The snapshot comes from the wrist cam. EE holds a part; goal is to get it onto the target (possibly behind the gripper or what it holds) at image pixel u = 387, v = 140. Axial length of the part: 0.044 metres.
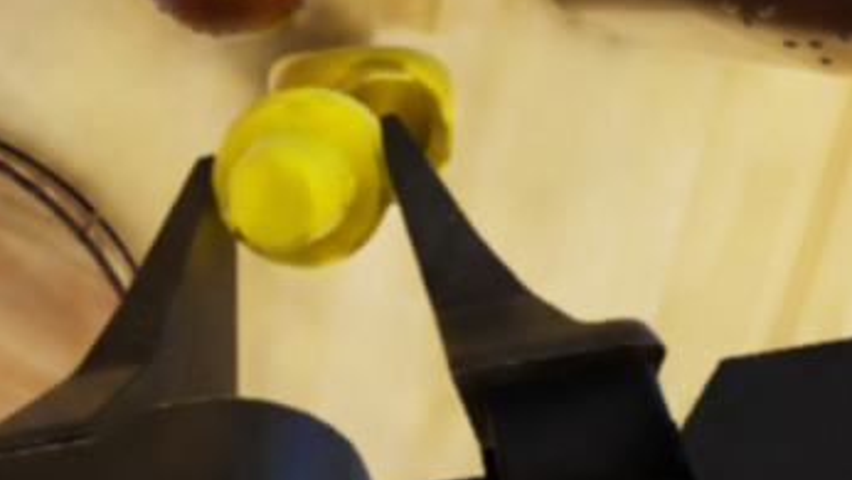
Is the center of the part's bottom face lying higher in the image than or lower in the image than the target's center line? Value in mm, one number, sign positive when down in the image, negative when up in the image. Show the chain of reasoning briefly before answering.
Leading end at [313, 171], target at [387, 140]
Gap along the axis ≈ 6.7 mm
Pushed straight on, it lands at [311, 165]
Its miss has a component of 22.7 px down in the image
Scale that way ≈ 3.8 px/mm
Offset = 22.7 / 3.8 = 6.0 mm
=> 6.0
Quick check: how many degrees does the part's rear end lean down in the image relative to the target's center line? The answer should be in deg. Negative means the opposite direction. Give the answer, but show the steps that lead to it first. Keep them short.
Leading end at [313, 171]
30 mm back along its center line: [287, 191]
If it were straight, that would be at [324, 205]
The difference has a component of 14.0 px up in the image
At about 4.72 px/mm, that's 14.0 / 4.72 = 3.0 mm
Its rear end leans asin(3.0 / 30) = 6° that way, so its leading end points down in the image
=> -6
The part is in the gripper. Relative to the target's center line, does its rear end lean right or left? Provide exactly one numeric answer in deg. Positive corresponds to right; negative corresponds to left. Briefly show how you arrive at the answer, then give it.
Leading end at [313, 171]
30 mm back along its center line: [287, 191]
If it were straight, that would be at [324, 205]
The difference has a component of 36.3 px left
At about 4.91 px/mm, that's 36.3 / 4.91 = 7.4 mm
Its rear end leans asin(7.4 / 30) = 14° that way, so its leading end points right
=> -14
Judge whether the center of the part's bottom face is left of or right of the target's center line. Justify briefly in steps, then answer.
Leading end at [313, 171], target at [387, 140]
Gap along the axis ≈ 6.7 mm
Pushed straight on, it lands at [311, 165]
Its miss has a component of 76.0 px left
Scale that way ≈ 3.85 px/mm
Offset = 76.0 / 3.85 = 19.7 mm
=> left
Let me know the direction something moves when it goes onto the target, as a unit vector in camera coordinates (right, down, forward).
[-0.13, -0.25, 0.96]
